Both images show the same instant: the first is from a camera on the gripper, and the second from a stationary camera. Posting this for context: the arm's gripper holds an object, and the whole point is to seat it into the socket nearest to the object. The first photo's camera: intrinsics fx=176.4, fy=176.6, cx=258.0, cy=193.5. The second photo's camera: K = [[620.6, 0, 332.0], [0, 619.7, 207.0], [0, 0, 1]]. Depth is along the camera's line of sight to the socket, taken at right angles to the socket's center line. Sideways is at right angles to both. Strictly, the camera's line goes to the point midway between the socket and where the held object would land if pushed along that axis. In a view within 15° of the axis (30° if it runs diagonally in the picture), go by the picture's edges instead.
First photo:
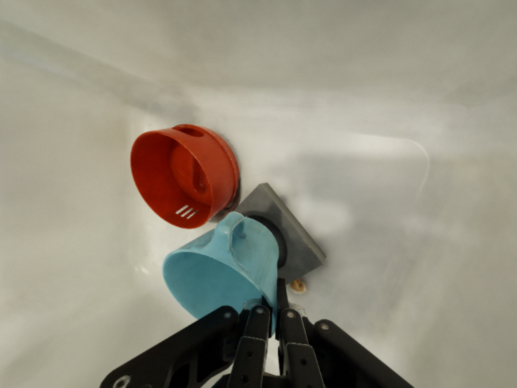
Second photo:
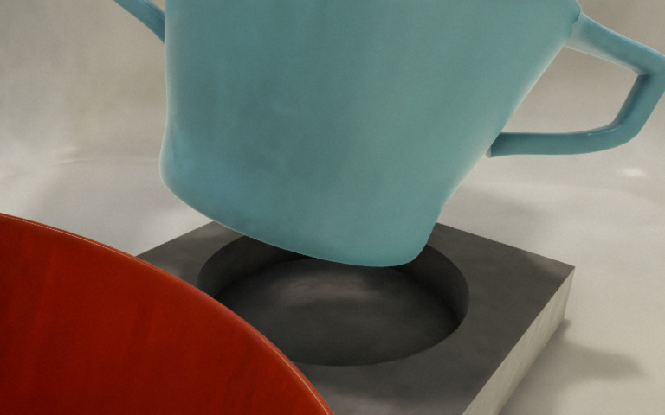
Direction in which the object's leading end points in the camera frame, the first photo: [0.35, -0.44, 0.83]

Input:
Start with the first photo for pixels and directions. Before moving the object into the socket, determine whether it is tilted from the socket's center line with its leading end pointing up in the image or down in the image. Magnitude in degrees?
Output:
Up, 19 degrees
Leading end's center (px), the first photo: (248, 242)
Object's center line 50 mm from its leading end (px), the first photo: (224, 282)
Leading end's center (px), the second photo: (289, 214)
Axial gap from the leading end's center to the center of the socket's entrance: 20.1 mm
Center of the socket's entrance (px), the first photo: (257, 245)
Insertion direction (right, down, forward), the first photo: [0.49, -0.13, 0.86]

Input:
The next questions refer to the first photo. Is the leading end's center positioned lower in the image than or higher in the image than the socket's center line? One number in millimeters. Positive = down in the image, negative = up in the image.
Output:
-9.0
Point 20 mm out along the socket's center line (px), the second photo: (336, 213)
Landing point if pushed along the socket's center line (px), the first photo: (257, 235)

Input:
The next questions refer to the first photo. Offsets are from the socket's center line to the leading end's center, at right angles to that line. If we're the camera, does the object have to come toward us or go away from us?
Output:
away from us
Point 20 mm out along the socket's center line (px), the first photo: (248, 252)
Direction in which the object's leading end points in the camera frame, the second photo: [-0.32, 0.92, 0.21]
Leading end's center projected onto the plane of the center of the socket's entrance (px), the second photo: (288, 281)
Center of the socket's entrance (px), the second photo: (333, 279)

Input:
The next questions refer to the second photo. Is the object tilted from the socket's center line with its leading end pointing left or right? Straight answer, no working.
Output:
Left

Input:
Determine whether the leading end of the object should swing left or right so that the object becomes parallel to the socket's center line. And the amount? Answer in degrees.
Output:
Right, 17 degrees
